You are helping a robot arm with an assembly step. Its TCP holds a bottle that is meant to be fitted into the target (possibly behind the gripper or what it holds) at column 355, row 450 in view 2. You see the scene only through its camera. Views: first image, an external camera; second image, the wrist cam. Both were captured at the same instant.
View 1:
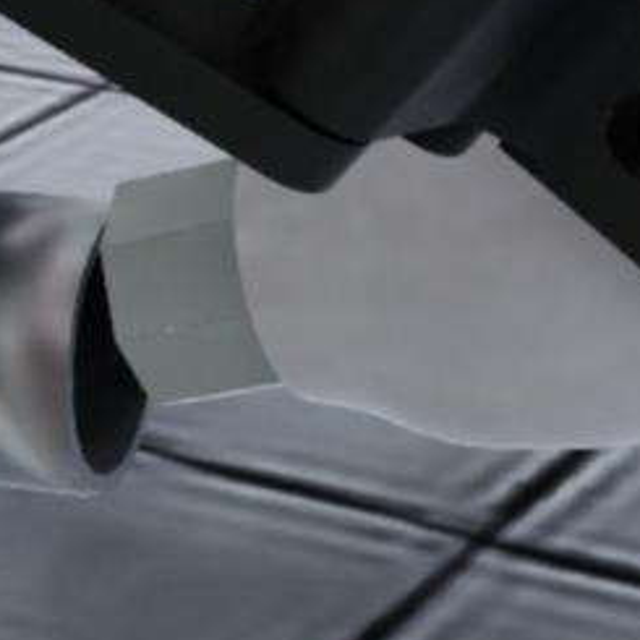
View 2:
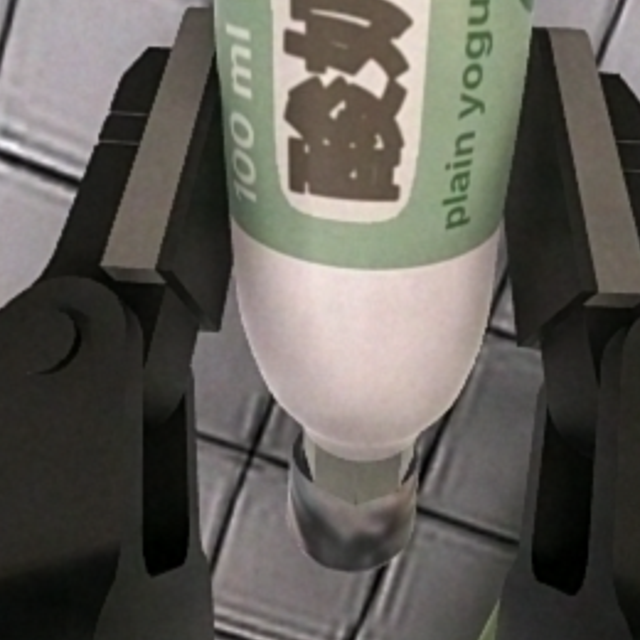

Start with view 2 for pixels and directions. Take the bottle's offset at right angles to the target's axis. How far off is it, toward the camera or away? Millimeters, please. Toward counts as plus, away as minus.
+5.7 mm
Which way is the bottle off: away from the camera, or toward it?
toward
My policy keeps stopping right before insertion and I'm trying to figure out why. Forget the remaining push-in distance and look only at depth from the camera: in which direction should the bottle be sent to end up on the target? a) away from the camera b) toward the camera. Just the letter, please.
a
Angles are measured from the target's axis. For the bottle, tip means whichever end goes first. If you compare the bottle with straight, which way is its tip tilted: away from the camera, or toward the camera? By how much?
Away from the camera, 17 degrees
